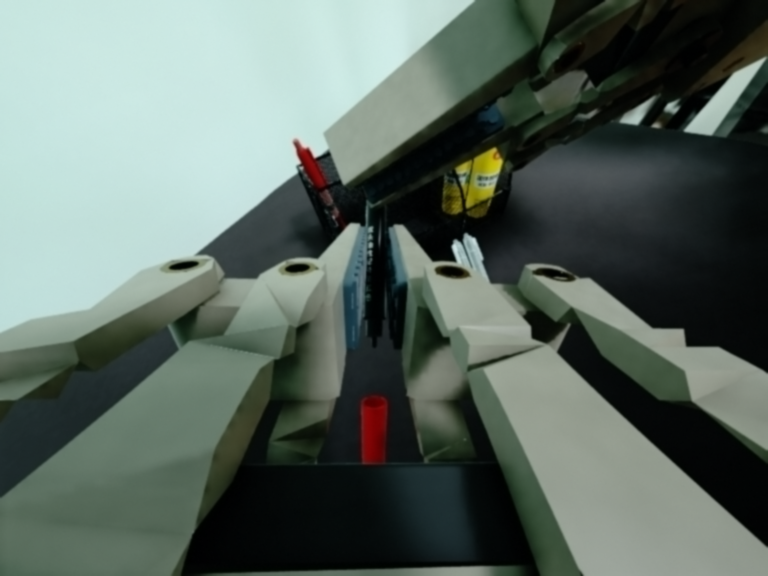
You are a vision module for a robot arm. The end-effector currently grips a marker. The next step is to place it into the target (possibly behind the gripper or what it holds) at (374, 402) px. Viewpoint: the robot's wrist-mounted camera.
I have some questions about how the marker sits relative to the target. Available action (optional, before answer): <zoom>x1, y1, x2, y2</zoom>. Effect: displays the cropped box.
<zoom>310, 270, 470, 430</zoom>
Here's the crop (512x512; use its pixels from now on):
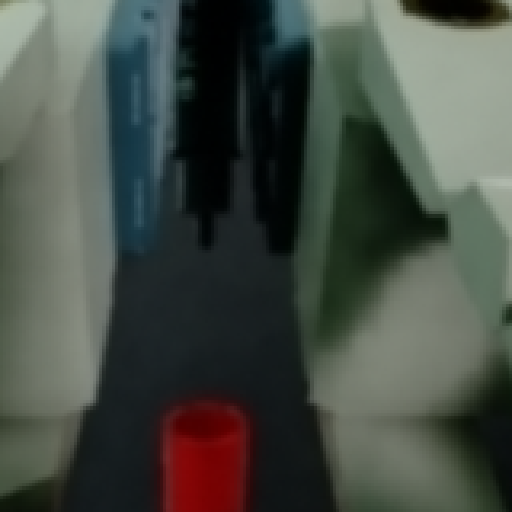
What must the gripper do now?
Tilt the marker's rear end 21° toward the camera, pivoting on its leading end. Shift the marker 0.2 cm toward the camera. Then slide it straight in.
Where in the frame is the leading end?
[205, 249]
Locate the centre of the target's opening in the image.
[205, 423]
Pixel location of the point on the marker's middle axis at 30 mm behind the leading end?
[209, 22]
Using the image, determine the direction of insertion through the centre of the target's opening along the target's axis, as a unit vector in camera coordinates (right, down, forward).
[-0.01, 1.00, 0.01]
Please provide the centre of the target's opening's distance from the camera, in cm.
9.7 cm
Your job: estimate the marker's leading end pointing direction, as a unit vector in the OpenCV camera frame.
[0.00, 0.93, -0.36]
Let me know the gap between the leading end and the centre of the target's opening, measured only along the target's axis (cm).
2.0 cm
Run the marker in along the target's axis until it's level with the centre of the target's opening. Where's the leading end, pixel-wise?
[203, 413]
